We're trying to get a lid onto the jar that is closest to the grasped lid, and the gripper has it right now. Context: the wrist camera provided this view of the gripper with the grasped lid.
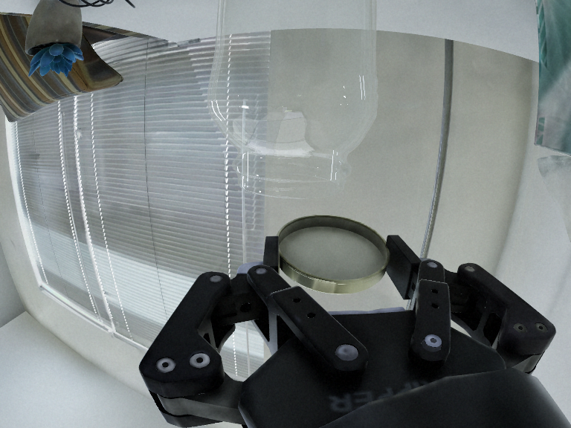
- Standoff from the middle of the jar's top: 0.0315 m

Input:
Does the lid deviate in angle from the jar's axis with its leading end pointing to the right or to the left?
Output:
Right
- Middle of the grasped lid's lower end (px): (333, 242)

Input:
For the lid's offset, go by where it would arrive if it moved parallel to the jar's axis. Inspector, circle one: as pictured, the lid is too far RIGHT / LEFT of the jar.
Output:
Right
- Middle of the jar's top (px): (291, 184)
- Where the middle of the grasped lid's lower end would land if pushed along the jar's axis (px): (339, 188)
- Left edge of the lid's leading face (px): (275, 236)

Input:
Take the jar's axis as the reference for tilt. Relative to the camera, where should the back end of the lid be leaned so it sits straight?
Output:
Toward the camera

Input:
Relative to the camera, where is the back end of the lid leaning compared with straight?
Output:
Away from the camera
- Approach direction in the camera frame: [0.04, -0.94, -0.33]
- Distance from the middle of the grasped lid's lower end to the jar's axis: 0.0262 m
